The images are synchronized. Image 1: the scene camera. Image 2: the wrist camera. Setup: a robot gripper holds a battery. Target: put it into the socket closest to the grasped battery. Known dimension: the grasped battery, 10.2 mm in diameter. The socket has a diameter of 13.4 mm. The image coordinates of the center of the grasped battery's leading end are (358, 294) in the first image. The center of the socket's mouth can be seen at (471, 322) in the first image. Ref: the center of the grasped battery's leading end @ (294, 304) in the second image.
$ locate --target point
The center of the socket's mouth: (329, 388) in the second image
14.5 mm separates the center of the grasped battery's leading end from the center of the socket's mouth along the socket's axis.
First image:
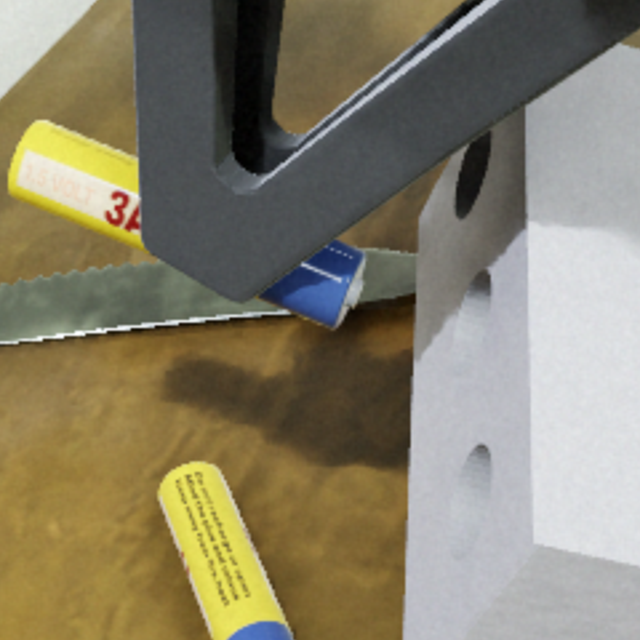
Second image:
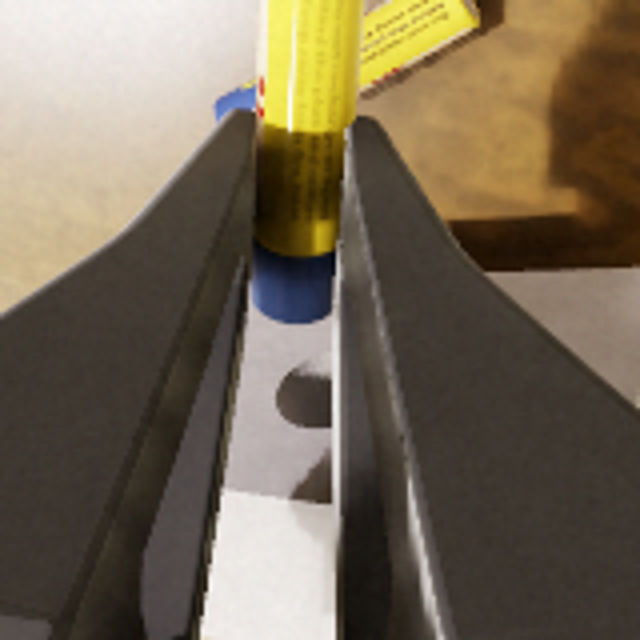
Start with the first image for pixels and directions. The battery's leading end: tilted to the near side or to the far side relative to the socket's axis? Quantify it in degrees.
17 degrees to the near side
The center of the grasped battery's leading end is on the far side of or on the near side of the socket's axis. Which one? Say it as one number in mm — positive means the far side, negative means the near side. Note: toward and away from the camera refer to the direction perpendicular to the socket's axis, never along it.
0
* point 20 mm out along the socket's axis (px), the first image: (314, 283)
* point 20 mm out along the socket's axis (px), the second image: (279, 269)
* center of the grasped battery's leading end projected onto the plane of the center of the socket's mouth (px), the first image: (471, 322)
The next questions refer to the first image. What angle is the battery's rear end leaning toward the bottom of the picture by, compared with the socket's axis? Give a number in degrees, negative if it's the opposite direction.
-8
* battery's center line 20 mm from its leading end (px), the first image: (206, 232)
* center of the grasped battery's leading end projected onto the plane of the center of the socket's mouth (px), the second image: (330, 388)
